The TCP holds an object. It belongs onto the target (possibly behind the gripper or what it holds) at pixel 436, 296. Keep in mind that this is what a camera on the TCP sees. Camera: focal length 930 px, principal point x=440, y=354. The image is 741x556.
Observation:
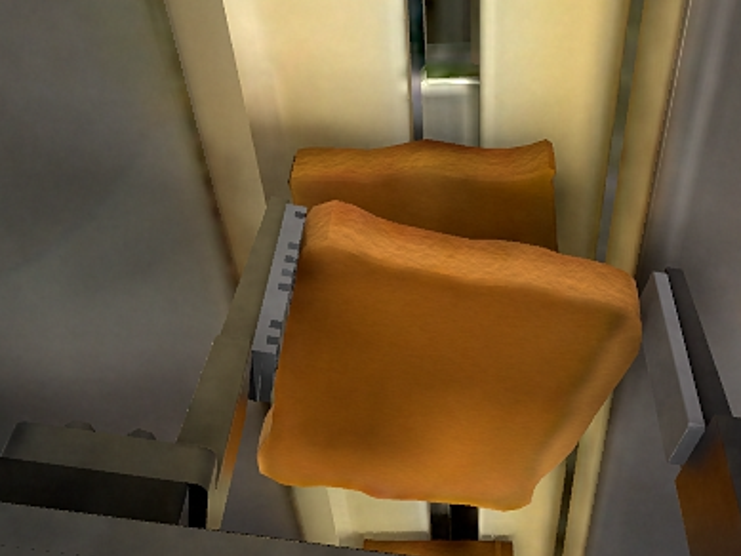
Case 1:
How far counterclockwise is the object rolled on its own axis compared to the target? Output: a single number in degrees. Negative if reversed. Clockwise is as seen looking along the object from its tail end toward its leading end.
-18

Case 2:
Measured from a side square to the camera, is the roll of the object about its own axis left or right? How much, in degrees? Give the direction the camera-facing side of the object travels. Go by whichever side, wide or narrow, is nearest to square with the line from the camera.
Right, 12°

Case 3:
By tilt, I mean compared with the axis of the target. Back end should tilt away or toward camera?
toward

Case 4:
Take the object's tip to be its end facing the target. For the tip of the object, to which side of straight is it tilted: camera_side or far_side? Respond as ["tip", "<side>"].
["tip", "camera_side"]

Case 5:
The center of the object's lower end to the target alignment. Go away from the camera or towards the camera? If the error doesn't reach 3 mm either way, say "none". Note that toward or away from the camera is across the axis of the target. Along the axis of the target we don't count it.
Away

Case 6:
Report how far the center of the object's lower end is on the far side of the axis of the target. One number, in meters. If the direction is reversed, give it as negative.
-0.005
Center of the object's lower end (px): x=434, y=363
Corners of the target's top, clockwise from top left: x=279, y=176, x=572, y=163, x=562, y=392, x=332, y=398
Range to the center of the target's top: 24.8 cm
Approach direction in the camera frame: [0.02, -0.74, 0.67]
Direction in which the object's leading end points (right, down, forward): [0.05, -0.78, 0.63]
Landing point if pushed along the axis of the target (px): x=437, y=283
